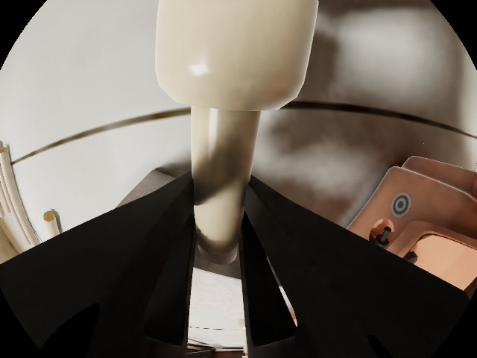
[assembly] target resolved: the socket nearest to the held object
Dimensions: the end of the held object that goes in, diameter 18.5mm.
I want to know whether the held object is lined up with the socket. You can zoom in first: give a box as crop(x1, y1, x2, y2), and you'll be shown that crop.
crop(80, 68, 370, 358)
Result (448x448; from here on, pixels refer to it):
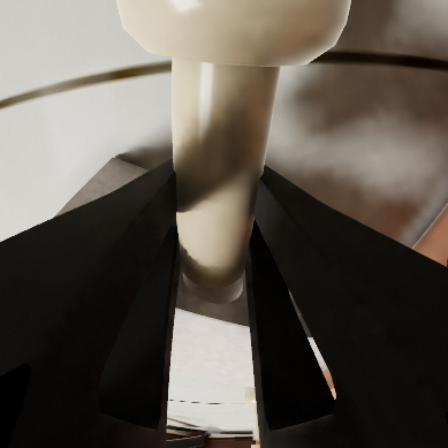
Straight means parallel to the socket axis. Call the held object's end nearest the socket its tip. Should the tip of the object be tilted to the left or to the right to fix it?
The tip should be tilted to the left.
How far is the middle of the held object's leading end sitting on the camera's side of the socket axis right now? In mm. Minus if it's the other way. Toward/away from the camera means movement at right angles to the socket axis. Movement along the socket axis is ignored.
5.9
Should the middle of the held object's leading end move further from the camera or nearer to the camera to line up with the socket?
Further
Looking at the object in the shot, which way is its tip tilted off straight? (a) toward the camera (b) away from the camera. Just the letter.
b
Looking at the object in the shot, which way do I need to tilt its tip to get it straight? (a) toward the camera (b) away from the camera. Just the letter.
a
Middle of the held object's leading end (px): (212, 264)
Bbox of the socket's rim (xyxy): [182, 254, 243, 303]
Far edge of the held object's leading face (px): (222, 244)
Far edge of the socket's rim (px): (222, 258)
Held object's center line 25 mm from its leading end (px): (217, 187)
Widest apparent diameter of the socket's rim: 63 px
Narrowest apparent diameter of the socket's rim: 46 px
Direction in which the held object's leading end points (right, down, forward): [-0.11, 0.87, 0.49]
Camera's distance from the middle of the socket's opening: 8.9 cm
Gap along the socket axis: 11.6 mm
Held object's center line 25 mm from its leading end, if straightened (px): (245, 191)
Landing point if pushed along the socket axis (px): (202, 288)
